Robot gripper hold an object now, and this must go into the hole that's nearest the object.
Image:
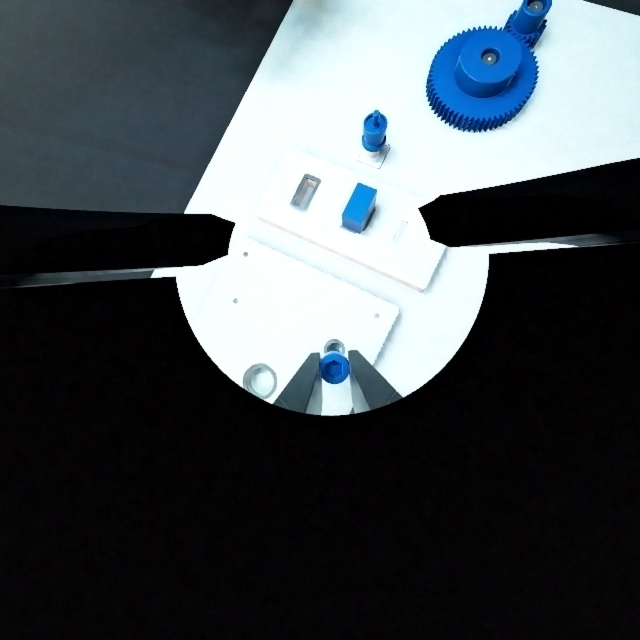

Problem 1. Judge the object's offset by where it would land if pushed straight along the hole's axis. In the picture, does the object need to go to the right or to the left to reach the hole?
It needs to go to the left.
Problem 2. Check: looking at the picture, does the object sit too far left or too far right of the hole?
Too far right
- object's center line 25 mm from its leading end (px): (334,366)
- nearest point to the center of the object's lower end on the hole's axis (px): (331,350)
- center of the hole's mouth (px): (334,349)
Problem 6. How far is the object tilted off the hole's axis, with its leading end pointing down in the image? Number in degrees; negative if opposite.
-7
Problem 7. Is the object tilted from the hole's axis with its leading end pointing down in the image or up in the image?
up
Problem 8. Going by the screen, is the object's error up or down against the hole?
The error is down on the screen.
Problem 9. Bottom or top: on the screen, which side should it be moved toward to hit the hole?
top
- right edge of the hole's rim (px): (342,349)
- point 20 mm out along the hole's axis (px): (332,350)
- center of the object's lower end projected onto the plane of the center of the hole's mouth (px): (337,355)
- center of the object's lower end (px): (334,357)
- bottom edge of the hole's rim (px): (334,357)
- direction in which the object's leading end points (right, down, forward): [0.05, -0.02, 1.00]
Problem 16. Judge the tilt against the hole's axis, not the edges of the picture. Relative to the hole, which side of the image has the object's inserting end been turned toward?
Left
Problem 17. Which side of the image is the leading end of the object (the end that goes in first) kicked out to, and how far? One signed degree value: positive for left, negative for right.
3°
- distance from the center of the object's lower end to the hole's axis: 3.8 mm
